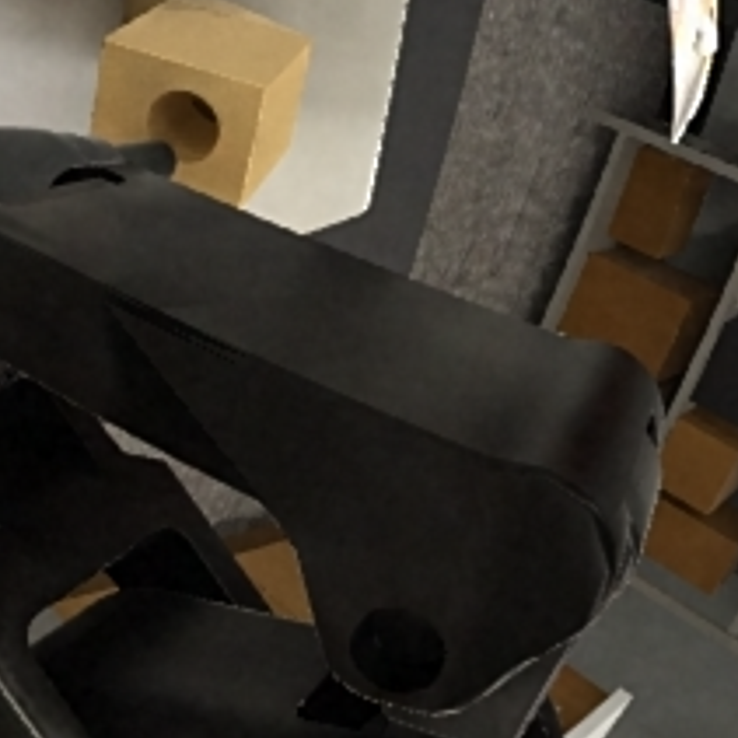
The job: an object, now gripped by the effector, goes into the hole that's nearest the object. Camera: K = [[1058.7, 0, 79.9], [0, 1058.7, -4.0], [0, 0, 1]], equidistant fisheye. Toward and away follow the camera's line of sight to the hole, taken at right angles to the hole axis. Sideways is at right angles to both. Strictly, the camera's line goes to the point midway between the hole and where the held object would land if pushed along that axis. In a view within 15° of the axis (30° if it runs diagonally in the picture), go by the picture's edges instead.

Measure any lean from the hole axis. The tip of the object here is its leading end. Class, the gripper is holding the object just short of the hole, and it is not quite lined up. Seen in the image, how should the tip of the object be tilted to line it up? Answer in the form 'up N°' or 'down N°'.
up 12°
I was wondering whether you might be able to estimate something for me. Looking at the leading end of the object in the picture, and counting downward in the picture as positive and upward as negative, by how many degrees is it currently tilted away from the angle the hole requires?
+12°
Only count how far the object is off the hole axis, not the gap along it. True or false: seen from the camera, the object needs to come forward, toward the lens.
True
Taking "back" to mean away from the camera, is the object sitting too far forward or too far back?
too far back
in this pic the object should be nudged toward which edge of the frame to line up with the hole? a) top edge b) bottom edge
a
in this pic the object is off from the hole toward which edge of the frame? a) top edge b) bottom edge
b
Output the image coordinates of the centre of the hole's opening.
[182, 126]
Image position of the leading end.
[157, 161]
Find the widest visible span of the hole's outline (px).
77
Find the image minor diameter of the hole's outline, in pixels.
67
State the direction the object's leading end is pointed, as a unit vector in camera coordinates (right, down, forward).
[0.53, -0.02, 0.85]
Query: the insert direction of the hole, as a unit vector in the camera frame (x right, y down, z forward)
[0.45, -0.22, 0.87]
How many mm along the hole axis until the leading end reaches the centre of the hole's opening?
6.9 mm
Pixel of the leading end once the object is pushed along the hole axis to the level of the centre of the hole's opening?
[168, 151]
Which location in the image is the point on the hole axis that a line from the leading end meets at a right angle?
[171, 136]
